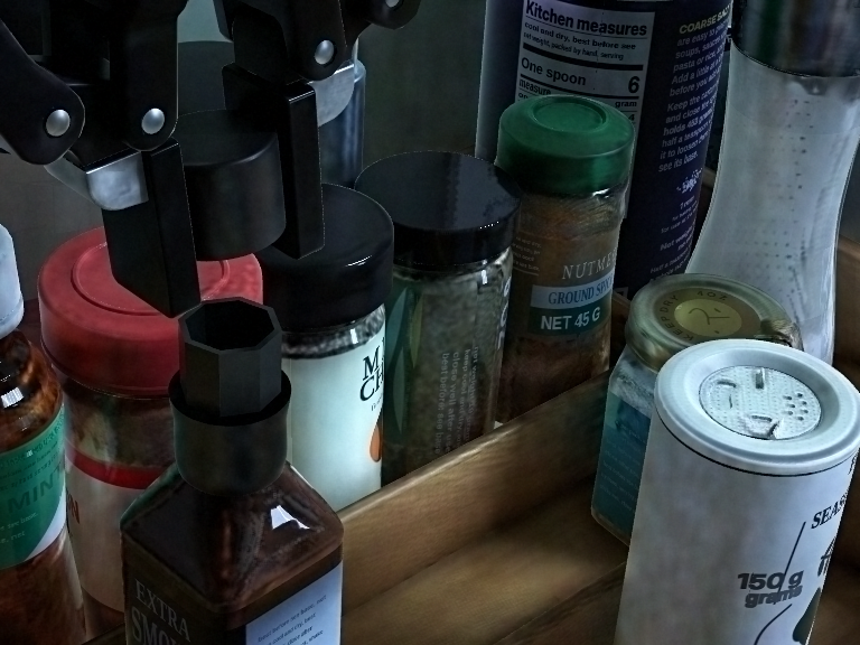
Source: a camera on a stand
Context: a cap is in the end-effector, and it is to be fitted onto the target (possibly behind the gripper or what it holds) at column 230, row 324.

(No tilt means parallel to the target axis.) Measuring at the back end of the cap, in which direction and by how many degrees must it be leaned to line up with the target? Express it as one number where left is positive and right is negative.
-7°
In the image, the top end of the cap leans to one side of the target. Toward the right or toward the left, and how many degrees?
Toward the left, 7°
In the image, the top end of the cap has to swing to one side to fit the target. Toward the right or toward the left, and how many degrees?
Toward the right, 7°
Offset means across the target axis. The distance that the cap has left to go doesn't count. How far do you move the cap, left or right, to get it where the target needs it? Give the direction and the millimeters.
1 mm right
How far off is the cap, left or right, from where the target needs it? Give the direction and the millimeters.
1 mm left
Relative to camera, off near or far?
Far
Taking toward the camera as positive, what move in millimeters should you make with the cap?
1 mm
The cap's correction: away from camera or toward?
Toward the camera.
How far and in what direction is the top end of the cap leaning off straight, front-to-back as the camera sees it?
3° away from the camera
